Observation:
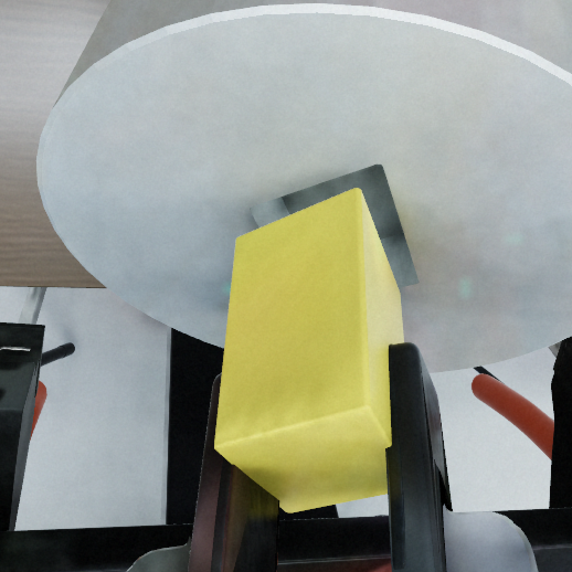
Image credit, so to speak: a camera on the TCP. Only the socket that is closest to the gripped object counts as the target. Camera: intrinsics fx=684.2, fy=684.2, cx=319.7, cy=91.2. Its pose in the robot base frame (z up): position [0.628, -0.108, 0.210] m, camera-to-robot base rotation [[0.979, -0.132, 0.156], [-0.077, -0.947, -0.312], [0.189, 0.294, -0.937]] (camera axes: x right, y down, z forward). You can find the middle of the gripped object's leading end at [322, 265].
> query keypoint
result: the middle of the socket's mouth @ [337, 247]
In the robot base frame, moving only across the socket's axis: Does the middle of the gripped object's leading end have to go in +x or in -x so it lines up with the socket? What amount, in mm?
+x, 2.6 mm
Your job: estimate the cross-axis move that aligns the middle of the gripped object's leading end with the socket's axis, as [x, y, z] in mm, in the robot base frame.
[2.6, -0.1, 0.9]
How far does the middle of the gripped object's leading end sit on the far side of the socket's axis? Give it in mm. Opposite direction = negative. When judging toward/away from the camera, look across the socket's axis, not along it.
0.4
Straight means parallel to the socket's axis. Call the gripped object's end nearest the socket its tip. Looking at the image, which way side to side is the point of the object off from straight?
Left
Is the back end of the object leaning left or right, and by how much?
Right, 6.3°
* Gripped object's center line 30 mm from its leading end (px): [323, 420]
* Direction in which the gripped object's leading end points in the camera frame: [-0.01, -0.71, 0.71]
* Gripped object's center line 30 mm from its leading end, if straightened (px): [304, 419]
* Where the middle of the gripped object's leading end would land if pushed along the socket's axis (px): [324, 246]
